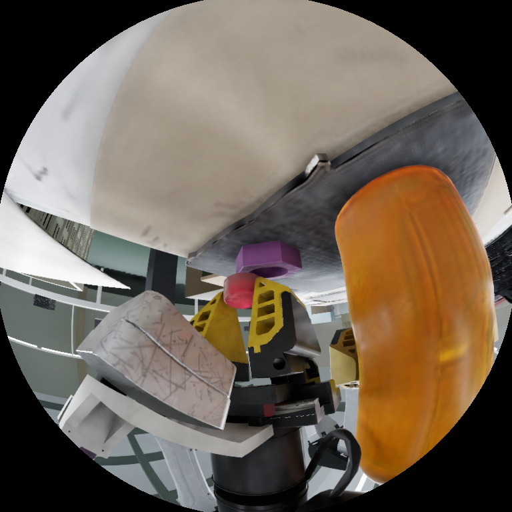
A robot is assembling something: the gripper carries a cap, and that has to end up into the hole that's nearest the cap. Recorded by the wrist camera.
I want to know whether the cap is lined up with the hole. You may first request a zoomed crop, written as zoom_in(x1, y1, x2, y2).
zoom_in(170, 190, 350, 370)
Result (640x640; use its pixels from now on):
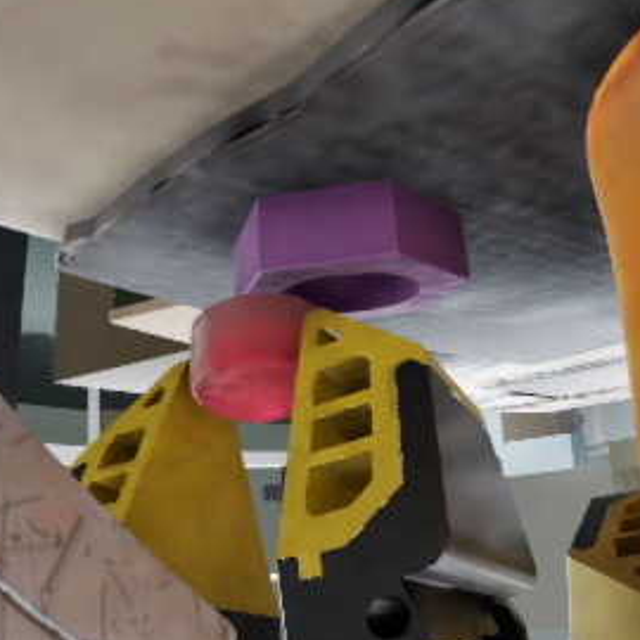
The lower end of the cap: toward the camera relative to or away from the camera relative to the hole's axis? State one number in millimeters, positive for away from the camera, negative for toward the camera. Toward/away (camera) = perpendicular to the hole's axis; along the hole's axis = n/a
-2
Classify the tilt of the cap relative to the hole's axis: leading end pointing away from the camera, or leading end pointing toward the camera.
Away
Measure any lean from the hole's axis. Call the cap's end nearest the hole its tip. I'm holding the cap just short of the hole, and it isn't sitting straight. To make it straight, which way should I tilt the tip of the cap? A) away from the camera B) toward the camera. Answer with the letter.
B
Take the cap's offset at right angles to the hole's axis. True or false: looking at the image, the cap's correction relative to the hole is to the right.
True
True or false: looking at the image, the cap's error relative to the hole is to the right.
False
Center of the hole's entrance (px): (349, 295)
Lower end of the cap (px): (260, 329)
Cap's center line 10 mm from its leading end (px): (262, 367)
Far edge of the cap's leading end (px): (266, 362)
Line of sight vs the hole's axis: 74°
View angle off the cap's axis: 58°
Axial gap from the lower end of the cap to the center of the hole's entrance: 8 mm
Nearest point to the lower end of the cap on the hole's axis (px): (352, 326)
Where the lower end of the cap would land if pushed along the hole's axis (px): (259, 297)
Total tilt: 19°
